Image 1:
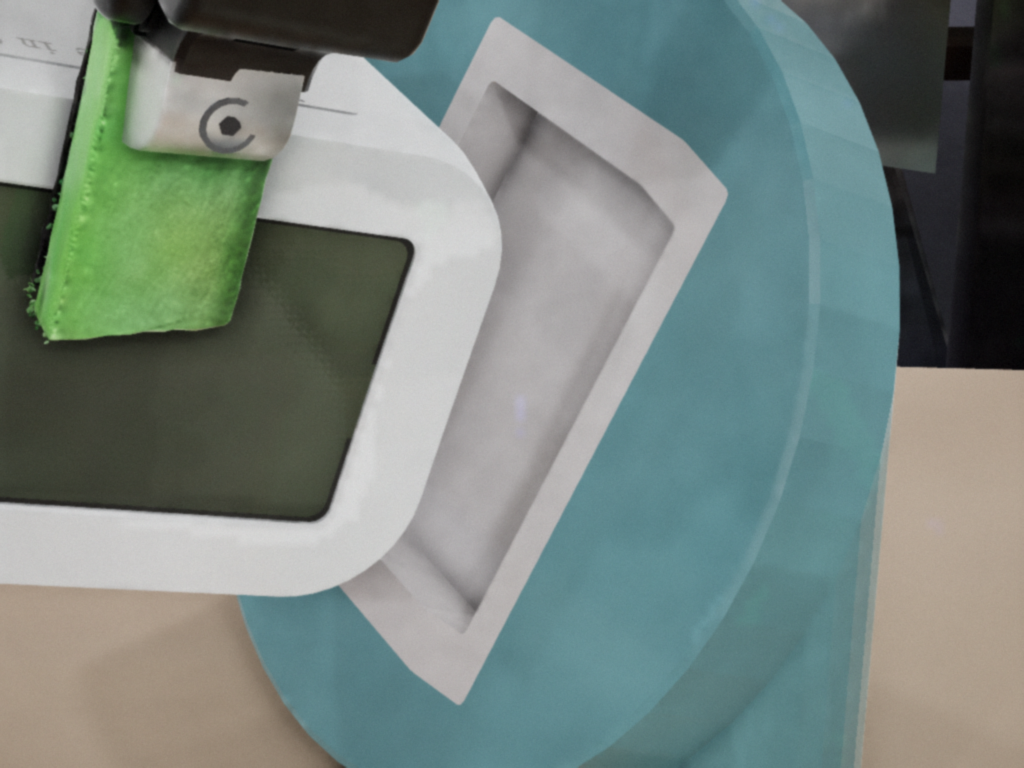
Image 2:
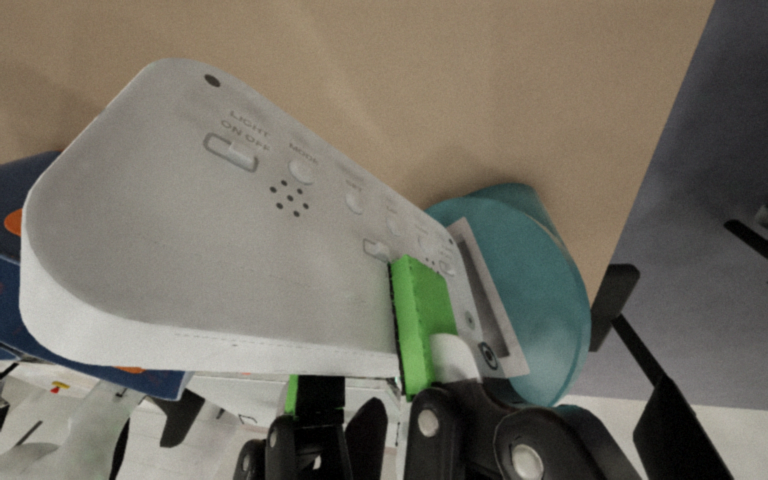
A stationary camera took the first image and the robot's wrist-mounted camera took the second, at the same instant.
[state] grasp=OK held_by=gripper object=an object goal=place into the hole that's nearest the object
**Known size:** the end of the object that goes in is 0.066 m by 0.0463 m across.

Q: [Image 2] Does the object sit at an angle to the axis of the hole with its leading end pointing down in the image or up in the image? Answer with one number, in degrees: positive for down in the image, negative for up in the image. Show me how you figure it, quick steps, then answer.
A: Leading end at (435, 303)
50 mm back along its center line: (370, 280)
If it were straight, that would be at (363, 303)
The difference has a component of 23.0 px up in the image
At about 2.38 px/mm, that's 23.0 / 2.38 = 9.7 mm
Its tail end leans asin(9.7 / 50) = 11° that way, so its leading end points down in the image
Final answer: 11
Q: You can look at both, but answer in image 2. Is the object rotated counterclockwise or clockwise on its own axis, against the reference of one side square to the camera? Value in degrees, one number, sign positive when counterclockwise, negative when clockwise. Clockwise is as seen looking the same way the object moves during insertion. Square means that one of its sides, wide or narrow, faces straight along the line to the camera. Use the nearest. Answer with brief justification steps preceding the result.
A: Across its leading end, its midline runs from (428, 266) to (444, 348)
Square to the camera, that would run from (448, 264) to (422, 345)
So it's rolled about 33° counterclockwise
Final answer: 33
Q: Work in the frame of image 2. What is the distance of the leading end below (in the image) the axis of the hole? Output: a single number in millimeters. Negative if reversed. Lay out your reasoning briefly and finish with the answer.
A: Leading end at (435, 303), hole at (447, 302)
Gap along the axis ≈ 13.8 mm
Pushed straight in, it lands at (450, 304)
Its miss has a component of 1.5 px down in the image
Scale that way ≈ 1.75 px/mm
Offset = 1.5 / 1.75 = 0.9 mm
Final answer: 0.9
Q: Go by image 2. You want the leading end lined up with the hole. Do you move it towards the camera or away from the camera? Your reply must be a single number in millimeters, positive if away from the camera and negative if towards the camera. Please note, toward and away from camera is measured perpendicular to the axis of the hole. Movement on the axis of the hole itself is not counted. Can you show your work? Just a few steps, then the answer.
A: Image 2: leading end at (435, 303), hole at (447, 302)
Image 1: leading end at (402, 320), hole at (475, 352)
Let g be the gap along the axis, d the offset away from image 2's camera, and s the offset downward in image 2
s ≈ 0.8 mm
In image 2 it looks 6.3 mm out along the axis: 0.57 g + 0.82 d = 6.3
In image 1 it looks 11.3 mm out along the axis: 0.77 g - 0.51 d - 0.39 s = 11.3
Solving: g = 13.8 mm, d = -1.9 mm
Final answer: 1.9
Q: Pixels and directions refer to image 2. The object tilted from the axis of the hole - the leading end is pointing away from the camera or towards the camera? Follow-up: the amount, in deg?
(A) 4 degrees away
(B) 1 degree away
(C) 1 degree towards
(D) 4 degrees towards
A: A
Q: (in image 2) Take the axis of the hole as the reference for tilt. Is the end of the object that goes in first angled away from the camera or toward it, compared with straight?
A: away
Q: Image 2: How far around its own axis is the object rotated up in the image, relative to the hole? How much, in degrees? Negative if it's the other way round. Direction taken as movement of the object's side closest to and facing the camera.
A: -1
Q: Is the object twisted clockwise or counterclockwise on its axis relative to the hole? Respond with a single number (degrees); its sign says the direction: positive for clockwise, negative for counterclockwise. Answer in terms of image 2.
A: 1
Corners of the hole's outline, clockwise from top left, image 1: (491, 75), (681, 215), (459, 646), (300, 471)
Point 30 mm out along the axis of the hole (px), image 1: (312, 311)
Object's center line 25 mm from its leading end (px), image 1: (241, 301)
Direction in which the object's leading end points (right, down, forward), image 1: [0.85, 0.09, 0.51]
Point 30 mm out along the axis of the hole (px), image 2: (413, 302)
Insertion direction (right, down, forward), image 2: [0.75, 0.17, 0.64]
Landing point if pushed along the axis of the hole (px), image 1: (474, 339)
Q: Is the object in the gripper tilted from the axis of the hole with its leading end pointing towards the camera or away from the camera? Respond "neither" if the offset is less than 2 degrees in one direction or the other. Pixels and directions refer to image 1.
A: Towards
